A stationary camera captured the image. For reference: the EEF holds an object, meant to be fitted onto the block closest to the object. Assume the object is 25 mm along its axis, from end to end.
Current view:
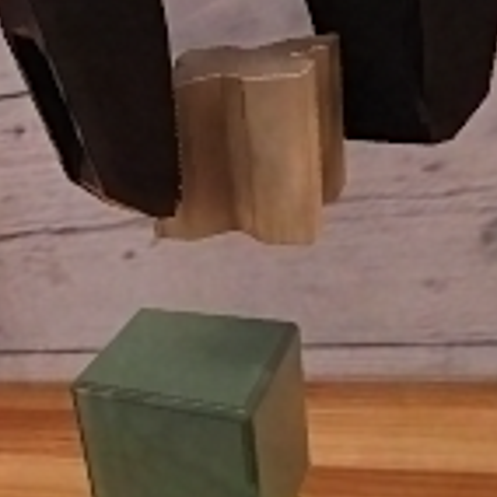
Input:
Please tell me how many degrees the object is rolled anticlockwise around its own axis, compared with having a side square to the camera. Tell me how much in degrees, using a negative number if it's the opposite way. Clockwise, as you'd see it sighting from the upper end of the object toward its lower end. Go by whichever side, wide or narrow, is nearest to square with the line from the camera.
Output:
-18
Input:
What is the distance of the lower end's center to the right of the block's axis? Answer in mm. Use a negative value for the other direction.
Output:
13.1
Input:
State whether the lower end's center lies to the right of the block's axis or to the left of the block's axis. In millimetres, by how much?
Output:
right, 13.1 mm
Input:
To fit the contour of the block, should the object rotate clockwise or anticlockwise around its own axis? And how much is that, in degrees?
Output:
0 degrees
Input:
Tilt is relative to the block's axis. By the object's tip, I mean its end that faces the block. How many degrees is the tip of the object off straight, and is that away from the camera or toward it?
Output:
2°, away from the camera
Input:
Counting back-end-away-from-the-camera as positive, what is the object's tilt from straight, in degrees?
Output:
-2 degrees
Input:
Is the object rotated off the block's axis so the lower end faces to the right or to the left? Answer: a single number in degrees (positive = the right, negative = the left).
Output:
0
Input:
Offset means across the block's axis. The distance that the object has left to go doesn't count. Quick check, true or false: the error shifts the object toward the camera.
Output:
False
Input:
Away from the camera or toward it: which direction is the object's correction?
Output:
Toward the camera.
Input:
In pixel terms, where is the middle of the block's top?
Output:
[184, 350]
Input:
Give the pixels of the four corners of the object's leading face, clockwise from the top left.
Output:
[202, 184], [347, 183], [314, 247], [151, 240]
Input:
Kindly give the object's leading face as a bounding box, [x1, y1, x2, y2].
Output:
[151, 183, 347, 247]
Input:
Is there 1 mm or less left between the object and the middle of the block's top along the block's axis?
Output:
no
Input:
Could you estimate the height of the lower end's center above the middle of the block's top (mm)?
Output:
19.3 mm
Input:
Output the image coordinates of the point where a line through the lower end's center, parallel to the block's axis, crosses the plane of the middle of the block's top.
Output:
[262, 316]
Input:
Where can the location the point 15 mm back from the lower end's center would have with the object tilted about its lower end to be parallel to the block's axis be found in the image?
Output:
[241, 122]
